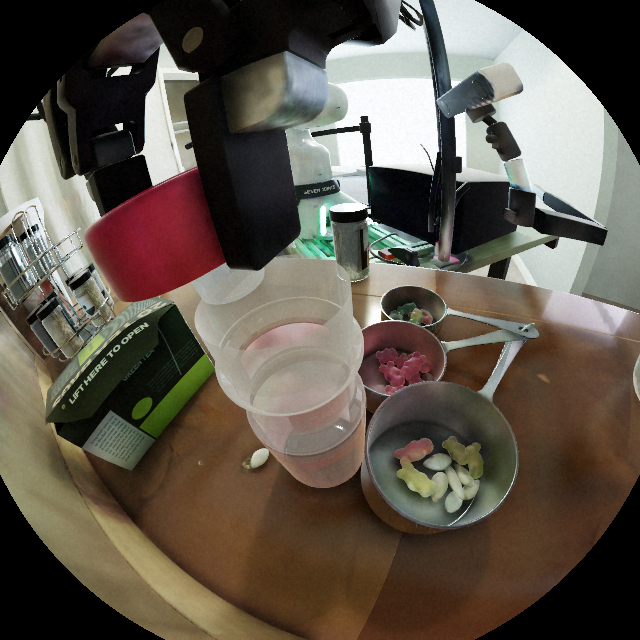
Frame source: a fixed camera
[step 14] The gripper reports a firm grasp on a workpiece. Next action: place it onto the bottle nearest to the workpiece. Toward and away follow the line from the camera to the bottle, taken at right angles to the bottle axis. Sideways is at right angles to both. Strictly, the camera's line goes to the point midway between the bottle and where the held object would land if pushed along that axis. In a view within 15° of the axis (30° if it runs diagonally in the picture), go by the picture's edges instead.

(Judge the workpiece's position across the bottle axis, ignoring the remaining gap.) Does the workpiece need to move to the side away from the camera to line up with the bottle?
No
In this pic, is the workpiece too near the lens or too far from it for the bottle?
Too far
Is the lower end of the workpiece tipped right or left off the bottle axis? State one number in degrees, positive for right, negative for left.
3
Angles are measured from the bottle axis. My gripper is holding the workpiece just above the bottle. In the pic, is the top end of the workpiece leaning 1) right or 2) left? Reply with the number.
2
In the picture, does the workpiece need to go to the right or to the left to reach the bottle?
It needs to go to the right.
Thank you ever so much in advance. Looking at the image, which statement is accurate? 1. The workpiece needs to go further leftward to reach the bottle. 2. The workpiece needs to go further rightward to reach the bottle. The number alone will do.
2
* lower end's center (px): [190, 242]
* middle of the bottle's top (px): [283, 337]
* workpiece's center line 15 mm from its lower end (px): [170, 197]
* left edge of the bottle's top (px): [214, 367]
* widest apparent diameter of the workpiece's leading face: 179 px
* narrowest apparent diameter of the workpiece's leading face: 53 px
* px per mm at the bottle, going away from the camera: 2.1
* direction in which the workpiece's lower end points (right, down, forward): [0.16, 0.71, 0.69]
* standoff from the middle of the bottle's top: 35.5 mm
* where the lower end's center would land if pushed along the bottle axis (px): [228, 332]
